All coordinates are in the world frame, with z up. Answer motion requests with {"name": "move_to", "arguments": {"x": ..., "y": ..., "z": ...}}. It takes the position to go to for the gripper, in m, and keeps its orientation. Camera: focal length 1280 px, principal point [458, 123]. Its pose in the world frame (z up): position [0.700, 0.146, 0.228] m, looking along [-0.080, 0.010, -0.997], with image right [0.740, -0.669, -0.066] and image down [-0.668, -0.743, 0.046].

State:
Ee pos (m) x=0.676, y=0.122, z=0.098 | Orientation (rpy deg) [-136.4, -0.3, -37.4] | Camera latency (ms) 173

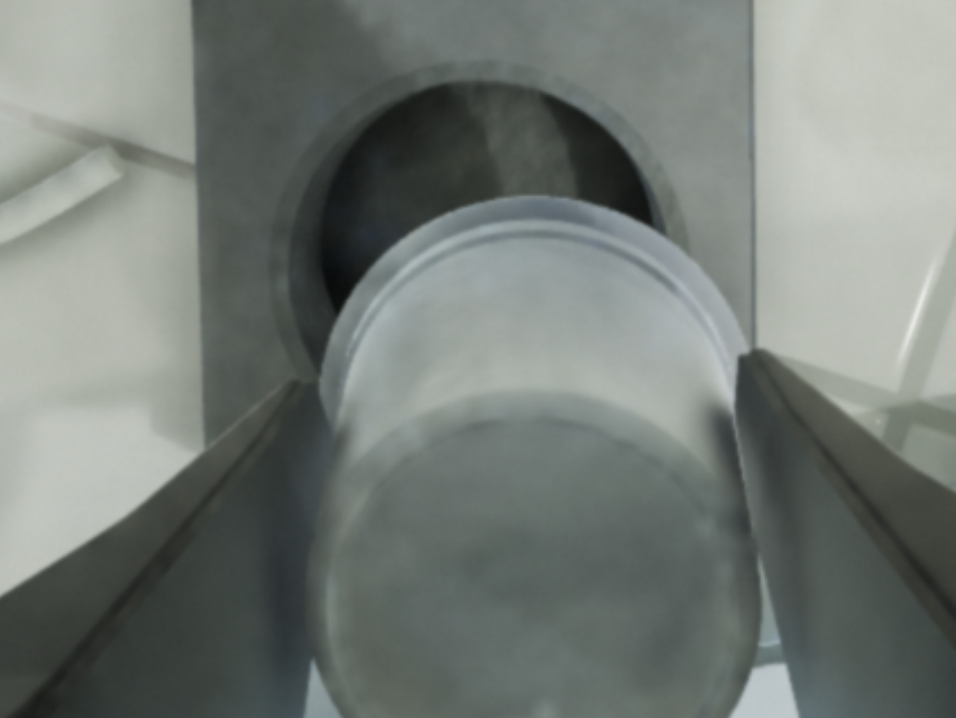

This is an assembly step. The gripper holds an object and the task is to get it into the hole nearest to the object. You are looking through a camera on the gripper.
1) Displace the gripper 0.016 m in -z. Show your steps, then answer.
Now at x=0.676, y=0.122, z=0.098
Move by x=0.000, y=0.000, z=-0.016
x: 0.676 + 0.000 = 0.676
y: 0.122 + 0.000 = 0.122
z: 0.098 - 0.016 = 0.082
So: {"name": "move_to", "arguments": {"x": 0.676, "y": 0.122, "z": 0.082}}
